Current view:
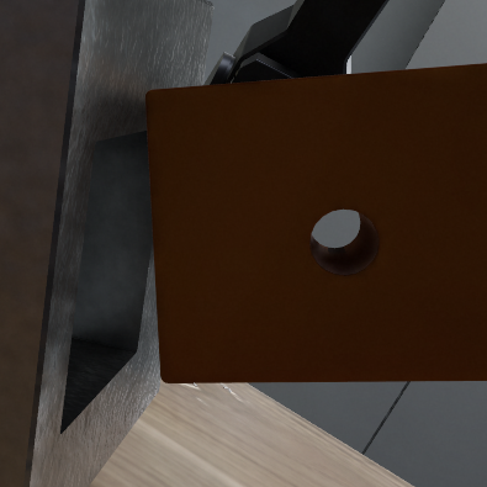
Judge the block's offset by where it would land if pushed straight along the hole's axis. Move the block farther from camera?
No

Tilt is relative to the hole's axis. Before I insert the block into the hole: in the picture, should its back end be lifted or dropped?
Dropped

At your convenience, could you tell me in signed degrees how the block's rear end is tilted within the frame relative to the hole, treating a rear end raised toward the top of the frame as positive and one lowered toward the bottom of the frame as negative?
+13°

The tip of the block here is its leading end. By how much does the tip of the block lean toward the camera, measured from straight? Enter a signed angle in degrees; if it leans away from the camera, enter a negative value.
3°

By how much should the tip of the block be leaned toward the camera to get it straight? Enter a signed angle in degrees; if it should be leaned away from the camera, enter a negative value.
-3°

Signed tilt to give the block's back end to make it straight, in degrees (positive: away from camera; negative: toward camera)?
-3°

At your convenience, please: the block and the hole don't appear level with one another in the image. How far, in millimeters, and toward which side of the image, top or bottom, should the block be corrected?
Toward the bottom, 7 mm

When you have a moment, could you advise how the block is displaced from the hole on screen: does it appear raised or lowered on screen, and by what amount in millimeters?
Raised, 7 mm
